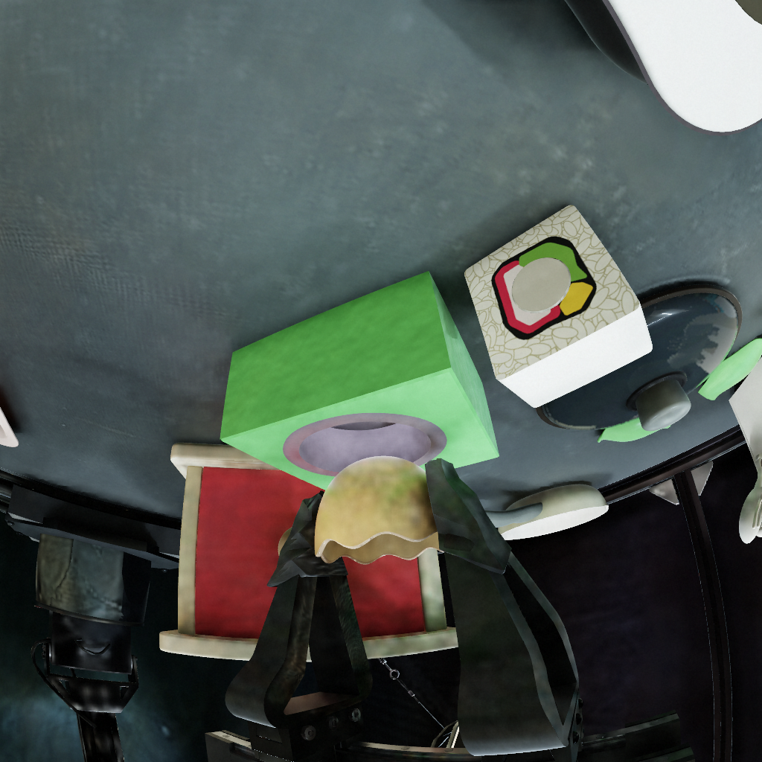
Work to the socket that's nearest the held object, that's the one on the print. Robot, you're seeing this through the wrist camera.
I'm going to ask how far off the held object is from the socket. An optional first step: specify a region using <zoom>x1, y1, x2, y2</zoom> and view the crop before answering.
<zoom>210, 340, 490, 620</zoom>
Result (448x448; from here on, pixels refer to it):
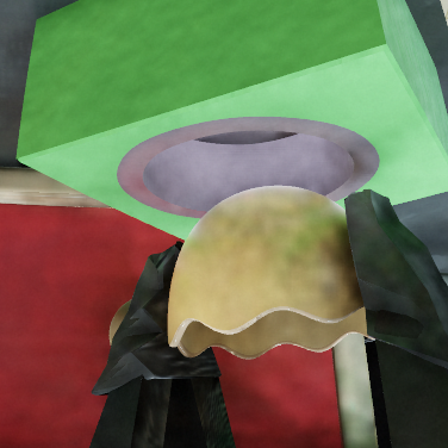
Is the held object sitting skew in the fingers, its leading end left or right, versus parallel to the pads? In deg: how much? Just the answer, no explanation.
1° right
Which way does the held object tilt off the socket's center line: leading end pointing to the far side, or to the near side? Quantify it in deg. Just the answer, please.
1° to the far side
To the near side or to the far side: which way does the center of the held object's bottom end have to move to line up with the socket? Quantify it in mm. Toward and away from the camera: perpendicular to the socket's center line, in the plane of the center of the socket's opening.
2.0 mm to the near side
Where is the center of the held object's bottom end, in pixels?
(269, 193)
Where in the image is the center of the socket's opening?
(248, 178)
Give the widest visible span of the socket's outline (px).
211
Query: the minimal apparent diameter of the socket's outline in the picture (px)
81
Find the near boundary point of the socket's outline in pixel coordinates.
(243, 130)
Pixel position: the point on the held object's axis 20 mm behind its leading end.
(277, 289)
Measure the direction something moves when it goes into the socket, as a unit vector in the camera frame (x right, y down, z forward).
[-0.08, -0.84, 0.54]
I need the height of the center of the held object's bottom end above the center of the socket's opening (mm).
2.9
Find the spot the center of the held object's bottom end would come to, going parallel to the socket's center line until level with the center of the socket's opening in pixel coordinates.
(268, 180)
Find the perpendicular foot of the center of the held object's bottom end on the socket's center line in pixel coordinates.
(249, 191)
